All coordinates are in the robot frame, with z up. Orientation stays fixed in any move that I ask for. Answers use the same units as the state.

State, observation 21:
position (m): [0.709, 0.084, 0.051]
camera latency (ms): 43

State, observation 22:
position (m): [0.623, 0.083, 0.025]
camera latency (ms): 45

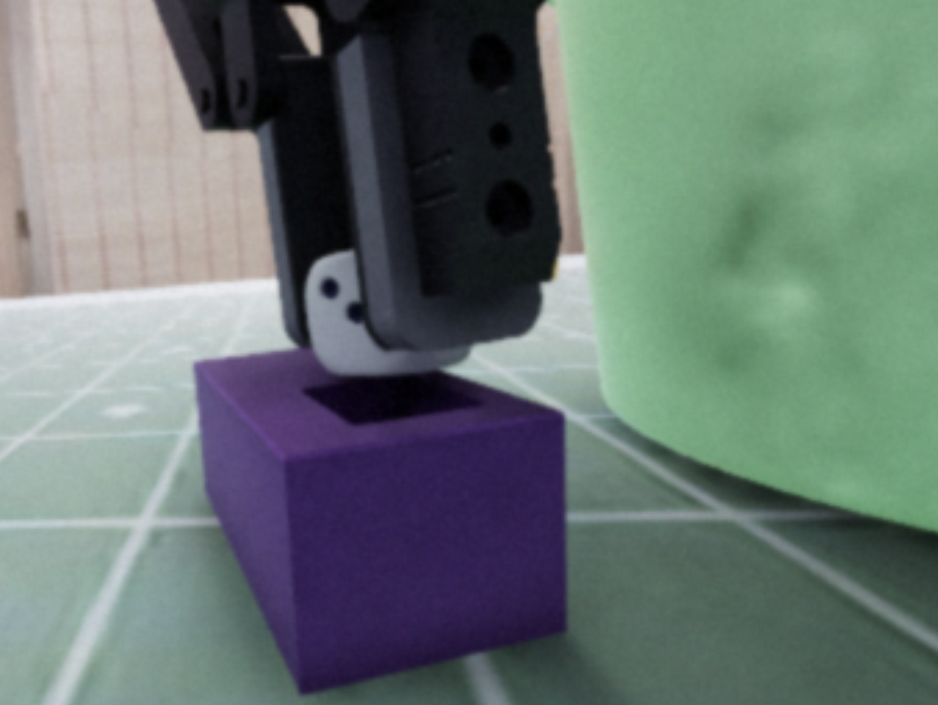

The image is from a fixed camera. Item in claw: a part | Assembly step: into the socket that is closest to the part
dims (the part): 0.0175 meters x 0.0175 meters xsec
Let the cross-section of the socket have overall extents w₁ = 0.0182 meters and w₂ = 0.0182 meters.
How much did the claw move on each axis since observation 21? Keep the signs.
[-0.086, -0.001, -0.026]
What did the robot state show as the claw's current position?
[0.623, 0.083, 0.025]
